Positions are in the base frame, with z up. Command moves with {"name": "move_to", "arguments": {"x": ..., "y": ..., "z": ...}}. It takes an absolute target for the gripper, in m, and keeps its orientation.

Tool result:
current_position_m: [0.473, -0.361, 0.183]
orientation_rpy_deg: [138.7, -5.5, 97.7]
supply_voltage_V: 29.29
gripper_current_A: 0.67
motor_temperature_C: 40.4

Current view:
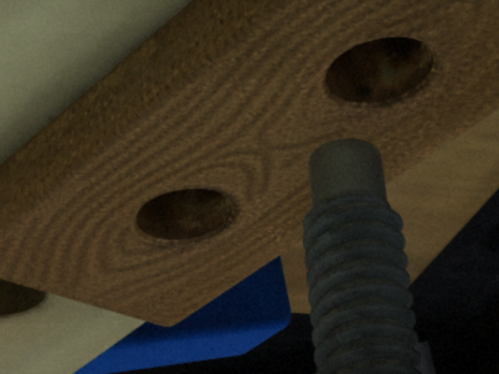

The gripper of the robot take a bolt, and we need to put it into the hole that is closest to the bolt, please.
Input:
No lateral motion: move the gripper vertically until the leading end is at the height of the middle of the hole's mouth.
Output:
{"name": "move_to", "arguments": {"x": 0.473, "y": -0.361, "z": 0.170}}
